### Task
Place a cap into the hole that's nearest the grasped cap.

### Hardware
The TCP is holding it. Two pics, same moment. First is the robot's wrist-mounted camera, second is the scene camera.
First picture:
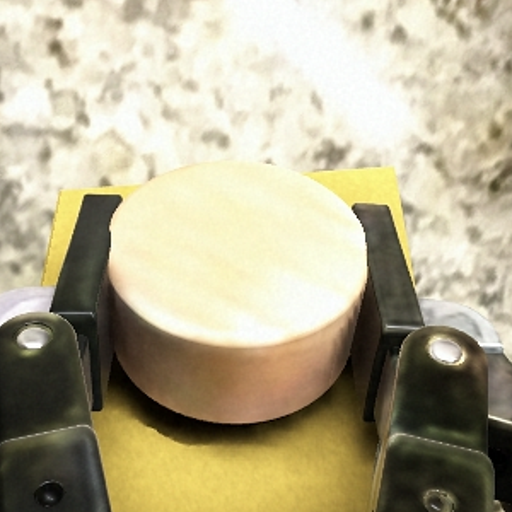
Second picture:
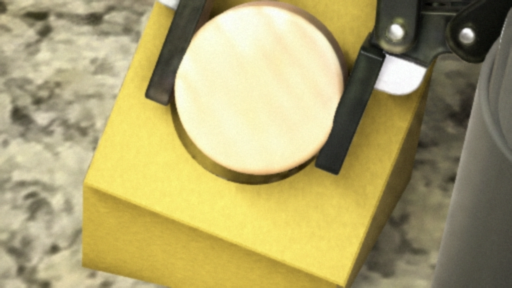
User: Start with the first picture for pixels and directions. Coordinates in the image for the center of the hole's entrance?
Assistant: (238, 317)

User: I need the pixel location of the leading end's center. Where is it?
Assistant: (231, 323)

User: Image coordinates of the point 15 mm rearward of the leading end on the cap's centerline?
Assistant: (234, 269)

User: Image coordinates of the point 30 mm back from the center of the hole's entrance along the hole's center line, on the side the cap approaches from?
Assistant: (221, 224)

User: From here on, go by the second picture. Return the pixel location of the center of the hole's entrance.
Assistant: (254, 100)

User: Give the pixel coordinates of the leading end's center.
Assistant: (266, 82)

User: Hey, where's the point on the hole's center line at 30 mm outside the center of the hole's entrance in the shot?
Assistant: (264, 103)

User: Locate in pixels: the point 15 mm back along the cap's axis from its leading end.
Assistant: (261, 88)

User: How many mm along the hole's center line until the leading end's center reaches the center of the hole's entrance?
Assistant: 6.7 mm

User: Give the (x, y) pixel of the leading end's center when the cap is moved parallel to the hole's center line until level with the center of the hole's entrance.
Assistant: (264, 82)

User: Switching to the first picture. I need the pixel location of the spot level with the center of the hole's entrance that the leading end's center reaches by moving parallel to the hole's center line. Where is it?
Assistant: (235, 341)

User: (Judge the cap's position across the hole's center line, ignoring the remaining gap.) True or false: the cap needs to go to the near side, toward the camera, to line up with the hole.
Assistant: False

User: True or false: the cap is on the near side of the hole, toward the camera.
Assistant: True

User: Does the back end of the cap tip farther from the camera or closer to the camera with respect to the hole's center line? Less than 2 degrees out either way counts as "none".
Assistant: Farther

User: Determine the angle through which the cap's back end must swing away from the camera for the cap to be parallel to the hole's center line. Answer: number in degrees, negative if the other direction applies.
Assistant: -7
